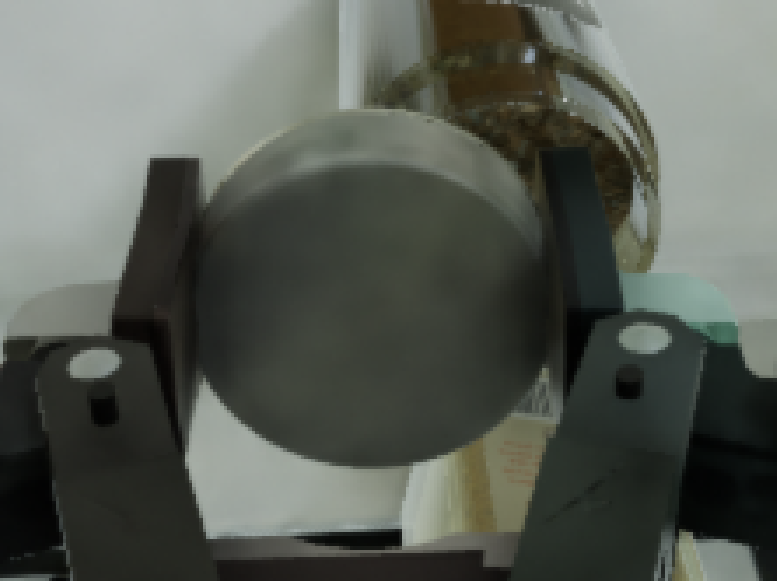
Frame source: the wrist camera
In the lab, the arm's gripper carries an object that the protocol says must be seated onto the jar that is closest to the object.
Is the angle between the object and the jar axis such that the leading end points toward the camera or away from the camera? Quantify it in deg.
Toward, 2°
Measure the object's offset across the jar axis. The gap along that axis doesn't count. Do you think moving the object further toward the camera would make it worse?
No
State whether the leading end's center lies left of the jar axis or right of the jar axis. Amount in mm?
Left, 18.1 mm
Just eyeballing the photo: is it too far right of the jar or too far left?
It's too far left.
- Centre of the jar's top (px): (510,231)
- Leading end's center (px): (372,265)
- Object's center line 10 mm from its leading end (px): (372,307)
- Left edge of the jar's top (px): (358,251)
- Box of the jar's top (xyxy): [360, 92, 660, 360]
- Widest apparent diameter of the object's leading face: 354 px
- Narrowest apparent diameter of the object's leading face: 304 px
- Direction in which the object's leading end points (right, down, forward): [-0.01, -0.45, 0.89]
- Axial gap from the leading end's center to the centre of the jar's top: 2.5 mm
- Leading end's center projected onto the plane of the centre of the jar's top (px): (371,256)
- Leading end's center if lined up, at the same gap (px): (512,240)
